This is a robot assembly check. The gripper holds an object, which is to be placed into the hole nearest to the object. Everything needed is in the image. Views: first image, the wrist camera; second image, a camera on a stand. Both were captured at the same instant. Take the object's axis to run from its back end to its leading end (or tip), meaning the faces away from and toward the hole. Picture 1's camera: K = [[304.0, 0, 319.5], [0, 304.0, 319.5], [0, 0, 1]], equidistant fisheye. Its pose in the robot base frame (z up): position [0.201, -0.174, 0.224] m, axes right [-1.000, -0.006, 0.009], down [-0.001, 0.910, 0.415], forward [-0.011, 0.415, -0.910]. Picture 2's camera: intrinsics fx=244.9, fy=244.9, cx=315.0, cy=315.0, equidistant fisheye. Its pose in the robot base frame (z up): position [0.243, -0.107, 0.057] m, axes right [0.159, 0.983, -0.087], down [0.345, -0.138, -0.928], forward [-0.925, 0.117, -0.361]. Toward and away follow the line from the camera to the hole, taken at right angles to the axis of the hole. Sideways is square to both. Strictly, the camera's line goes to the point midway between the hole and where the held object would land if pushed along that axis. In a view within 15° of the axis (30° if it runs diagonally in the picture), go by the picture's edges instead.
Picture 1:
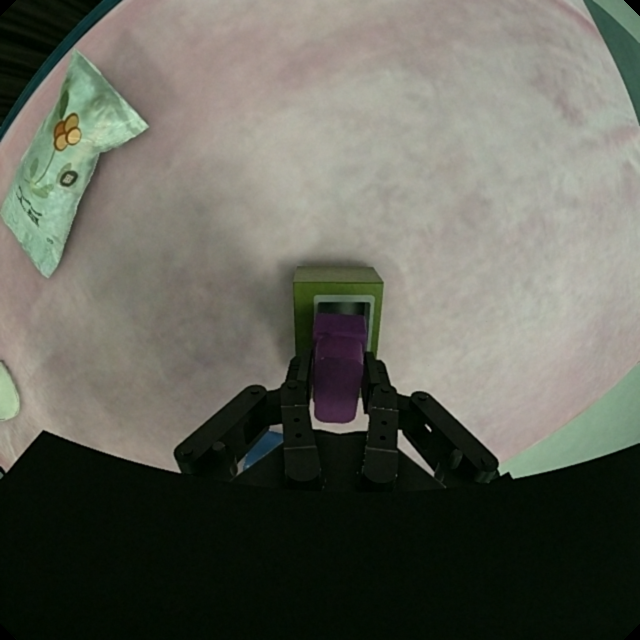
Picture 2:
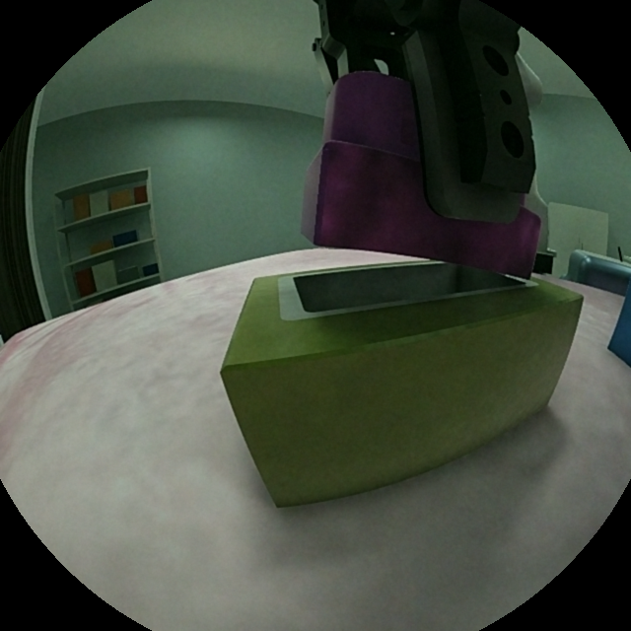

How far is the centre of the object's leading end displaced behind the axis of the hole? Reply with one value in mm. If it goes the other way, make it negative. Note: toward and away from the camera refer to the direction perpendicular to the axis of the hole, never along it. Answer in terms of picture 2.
-3
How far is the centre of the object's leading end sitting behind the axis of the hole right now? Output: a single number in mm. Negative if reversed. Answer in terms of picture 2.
-3
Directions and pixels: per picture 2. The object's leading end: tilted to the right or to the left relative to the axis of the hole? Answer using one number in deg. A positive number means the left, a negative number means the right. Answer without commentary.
10
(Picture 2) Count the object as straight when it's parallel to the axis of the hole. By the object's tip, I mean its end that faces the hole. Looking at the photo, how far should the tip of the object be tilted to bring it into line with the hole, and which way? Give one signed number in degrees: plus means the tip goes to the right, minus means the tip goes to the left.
10°
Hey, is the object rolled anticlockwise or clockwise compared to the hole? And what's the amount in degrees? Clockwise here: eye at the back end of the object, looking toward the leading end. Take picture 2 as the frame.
1° clockwise
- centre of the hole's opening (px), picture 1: [342, 346]
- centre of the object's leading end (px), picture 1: [337, 353]
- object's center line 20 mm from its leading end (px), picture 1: [337, 373]
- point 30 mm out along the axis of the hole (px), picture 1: [346, 370]
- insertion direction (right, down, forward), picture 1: [-0.01, -0.41, 0.91]
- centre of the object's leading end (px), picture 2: [423, 251]
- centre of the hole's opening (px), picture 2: [414, 277]
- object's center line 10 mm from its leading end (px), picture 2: [429, 214]
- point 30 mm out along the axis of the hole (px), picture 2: [410, 170]
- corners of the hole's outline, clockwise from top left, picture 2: [292, 277], [459, 262], [528, 283], [305, 313]
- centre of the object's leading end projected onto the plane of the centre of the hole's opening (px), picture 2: [423, 280]
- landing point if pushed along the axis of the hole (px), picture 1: [336, 347]
